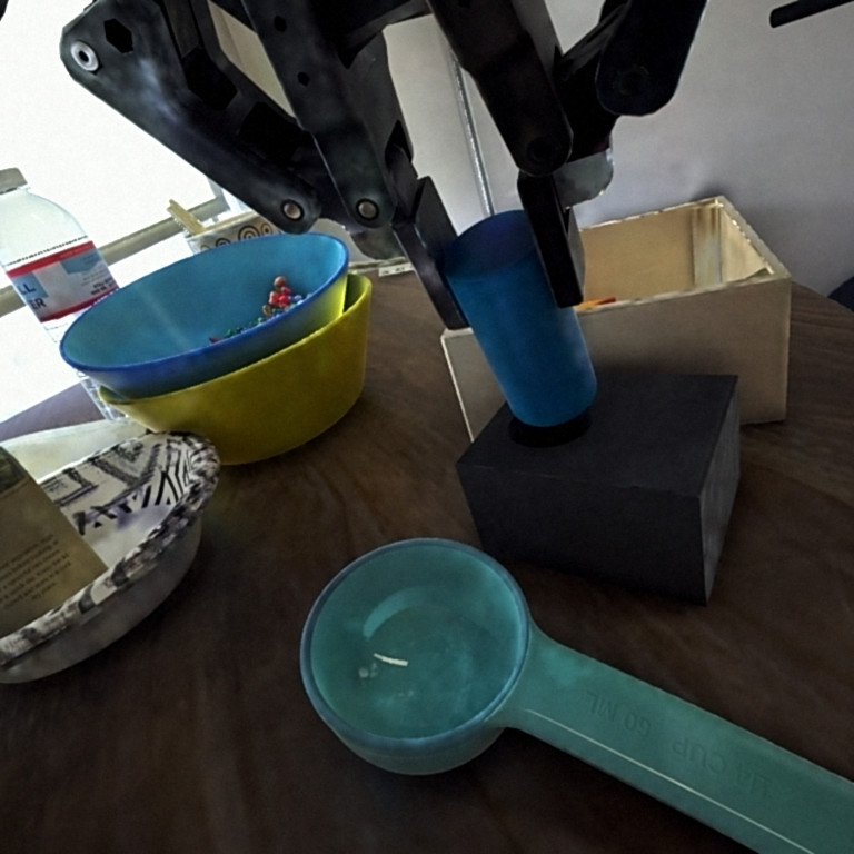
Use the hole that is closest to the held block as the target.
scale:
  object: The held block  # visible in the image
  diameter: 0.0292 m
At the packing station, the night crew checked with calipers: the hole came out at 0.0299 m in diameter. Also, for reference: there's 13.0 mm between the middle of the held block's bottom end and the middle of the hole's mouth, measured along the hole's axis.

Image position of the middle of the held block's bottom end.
(552, 393)
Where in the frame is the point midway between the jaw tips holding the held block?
(516, 296)
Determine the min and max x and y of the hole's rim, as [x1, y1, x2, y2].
[507, 399, 593, 447]
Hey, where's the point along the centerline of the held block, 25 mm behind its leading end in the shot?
(530, 339)
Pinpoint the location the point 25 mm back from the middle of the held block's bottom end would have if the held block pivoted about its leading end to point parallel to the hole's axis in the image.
(538, 324)
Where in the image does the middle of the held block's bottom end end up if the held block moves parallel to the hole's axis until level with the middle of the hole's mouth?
(559, 425)
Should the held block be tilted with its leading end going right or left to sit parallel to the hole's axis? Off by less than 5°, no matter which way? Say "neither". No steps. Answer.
left
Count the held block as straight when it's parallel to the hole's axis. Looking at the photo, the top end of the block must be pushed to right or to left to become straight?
right
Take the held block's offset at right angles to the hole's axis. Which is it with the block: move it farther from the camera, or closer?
Move it farther from the camera, 3.0 mm.
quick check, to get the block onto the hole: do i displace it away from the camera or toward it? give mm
away from the camera, 3.0 mm
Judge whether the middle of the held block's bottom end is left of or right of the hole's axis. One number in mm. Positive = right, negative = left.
2.9
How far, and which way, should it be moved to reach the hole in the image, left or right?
2.9 mm left
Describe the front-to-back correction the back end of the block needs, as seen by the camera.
Leaning away from the camera
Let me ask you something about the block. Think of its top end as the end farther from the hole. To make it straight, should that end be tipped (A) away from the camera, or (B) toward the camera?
A
